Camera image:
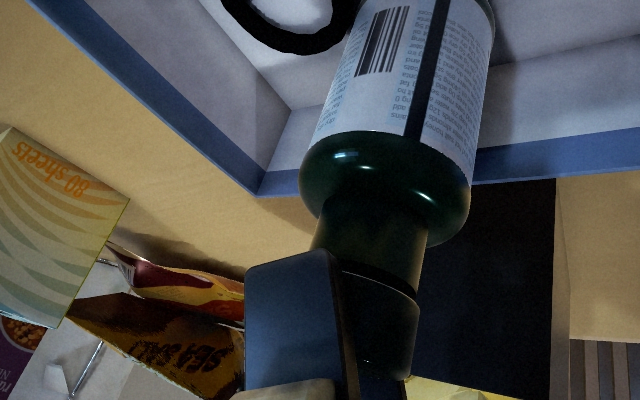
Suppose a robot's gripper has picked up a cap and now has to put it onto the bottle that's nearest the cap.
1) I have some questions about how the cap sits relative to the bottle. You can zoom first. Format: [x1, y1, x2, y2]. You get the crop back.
[260, 150, 480, 370]
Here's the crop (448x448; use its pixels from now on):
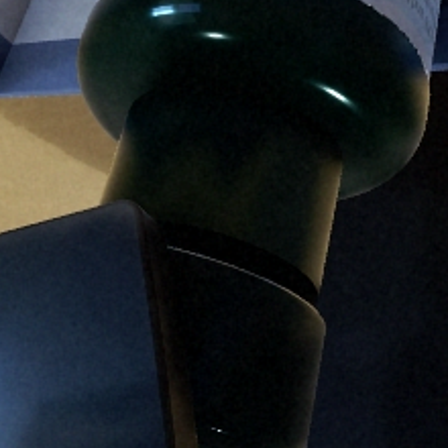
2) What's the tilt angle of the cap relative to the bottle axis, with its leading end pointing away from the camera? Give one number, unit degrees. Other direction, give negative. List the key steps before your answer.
Leading end at (173, 288)
10 mm back along its center line: (154, 364)
If it were straight, that would be at (153, 363)
The difference has a component of 1.2 px further from the camera
At about 1.73 px/mm, that's 1.2 / 1.73 = 0.7 mm
Its tail end leans asin(0.7 / 10) = 4° that way, so its leading end points nearer to the camera
Answer: -4
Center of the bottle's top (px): (200, 271)
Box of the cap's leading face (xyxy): [29, 230, 326, 336]
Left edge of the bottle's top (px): (87, 239)
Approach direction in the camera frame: [0.28, -0.85, 0.46]
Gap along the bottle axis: 3.3 mm
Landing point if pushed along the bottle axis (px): (180, 264)
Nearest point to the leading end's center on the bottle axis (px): (194, 294)
